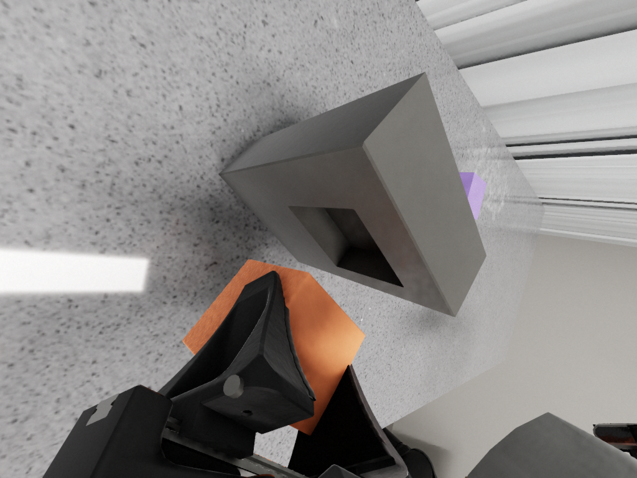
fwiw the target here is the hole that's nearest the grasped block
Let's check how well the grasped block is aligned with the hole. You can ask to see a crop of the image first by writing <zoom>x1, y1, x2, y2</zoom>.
<zoom>210, 140, 510, 440</zoom>
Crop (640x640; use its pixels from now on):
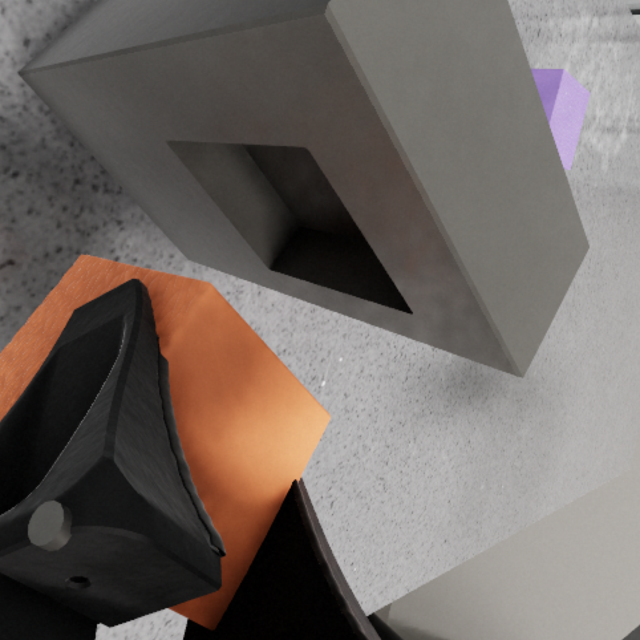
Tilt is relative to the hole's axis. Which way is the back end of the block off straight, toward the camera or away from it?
Toward the camera, by 5°.
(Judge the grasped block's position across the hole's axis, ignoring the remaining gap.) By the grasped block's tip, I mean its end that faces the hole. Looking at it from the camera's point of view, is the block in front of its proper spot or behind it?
behind
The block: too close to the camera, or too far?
Too far
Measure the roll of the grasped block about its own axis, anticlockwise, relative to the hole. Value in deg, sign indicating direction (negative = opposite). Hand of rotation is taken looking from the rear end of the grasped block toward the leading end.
-1
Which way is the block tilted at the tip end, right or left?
Left
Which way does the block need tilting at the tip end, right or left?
Right
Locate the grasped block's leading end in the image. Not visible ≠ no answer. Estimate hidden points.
[202, 331]
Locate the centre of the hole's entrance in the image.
[283, 223]
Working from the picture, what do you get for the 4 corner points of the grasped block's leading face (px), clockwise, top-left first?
[81, 251], [210, 280], [333, 416], [198, 362]
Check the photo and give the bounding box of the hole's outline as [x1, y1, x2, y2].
[163, 139, 414, 315]
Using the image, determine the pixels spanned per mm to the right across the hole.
3.4
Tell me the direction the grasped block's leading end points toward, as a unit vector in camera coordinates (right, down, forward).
[0.52, -0.74, 0.42]
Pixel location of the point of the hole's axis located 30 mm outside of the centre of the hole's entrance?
[222, 302]
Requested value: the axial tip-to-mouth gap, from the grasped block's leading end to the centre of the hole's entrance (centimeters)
3.8 cm
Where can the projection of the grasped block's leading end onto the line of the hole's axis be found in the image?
[204, 326]
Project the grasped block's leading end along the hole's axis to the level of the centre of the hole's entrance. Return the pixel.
[277, 232]
